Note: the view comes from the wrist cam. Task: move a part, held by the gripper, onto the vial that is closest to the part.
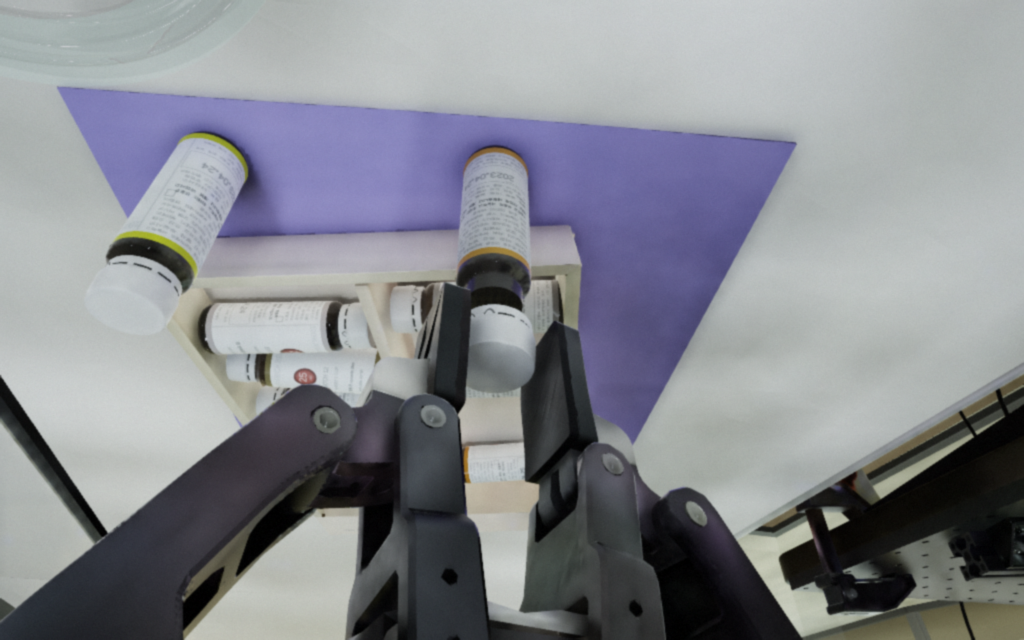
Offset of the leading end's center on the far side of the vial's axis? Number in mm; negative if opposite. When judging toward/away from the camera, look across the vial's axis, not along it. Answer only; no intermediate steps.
-10

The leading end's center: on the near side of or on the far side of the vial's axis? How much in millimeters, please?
10 mm to the near side

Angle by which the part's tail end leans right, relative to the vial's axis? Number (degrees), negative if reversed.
0

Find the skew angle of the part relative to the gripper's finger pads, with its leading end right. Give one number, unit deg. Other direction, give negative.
-1

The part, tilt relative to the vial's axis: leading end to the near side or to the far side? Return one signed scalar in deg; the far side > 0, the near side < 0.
4

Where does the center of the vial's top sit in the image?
[492, 306]

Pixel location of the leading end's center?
[494, 331]

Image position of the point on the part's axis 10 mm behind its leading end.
[494, 358]

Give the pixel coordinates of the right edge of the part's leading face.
[532, 331]

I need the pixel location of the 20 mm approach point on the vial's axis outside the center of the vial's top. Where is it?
[491, 359]

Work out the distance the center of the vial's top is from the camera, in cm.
17.4 cm

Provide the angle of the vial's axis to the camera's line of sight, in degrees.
49

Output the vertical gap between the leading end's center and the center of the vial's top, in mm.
17

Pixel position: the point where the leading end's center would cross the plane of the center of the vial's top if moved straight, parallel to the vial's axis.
[495, 285]

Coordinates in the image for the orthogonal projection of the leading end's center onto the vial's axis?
[491, 352]
